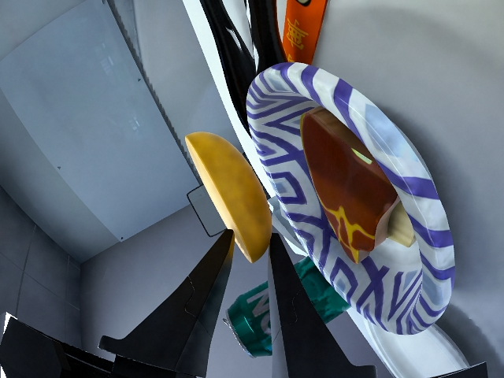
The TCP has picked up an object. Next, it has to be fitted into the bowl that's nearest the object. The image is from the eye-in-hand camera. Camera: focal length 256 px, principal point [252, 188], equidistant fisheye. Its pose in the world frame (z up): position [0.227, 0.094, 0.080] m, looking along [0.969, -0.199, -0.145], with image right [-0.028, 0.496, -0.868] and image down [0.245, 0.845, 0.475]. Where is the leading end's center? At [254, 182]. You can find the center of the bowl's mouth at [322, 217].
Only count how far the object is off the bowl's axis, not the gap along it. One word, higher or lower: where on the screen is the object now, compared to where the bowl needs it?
higher

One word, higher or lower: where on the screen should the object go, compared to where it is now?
lower

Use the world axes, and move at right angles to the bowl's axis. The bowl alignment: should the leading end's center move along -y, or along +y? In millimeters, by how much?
+y, 33.5 mm

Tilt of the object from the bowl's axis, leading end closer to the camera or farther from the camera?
farther

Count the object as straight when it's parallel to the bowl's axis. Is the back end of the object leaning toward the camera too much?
Yes

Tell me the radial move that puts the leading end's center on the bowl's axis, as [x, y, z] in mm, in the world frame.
[-4.7, 33.5, 0.0]

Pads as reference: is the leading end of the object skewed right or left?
right

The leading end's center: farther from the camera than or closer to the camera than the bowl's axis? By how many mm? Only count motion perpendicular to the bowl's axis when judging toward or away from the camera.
farther, 7.9 mm

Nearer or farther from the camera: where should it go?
nearer

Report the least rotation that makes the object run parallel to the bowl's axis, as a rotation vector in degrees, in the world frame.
[0, 4, 0]

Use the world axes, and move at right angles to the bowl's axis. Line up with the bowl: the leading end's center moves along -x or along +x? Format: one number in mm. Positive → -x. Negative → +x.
+4.7

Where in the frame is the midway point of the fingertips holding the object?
[255, 234]

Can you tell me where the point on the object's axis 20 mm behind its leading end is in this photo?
[220, 199]

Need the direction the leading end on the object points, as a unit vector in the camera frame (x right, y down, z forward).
[0.86, -0.46, 0.21]

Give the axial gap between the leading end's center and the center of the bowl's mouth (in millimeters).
19.7 mm

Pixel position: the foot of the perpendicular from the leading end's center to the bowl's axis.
[289, 237]

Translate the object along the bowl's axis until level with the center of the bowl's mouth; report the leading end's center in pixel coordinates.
[286, 164]
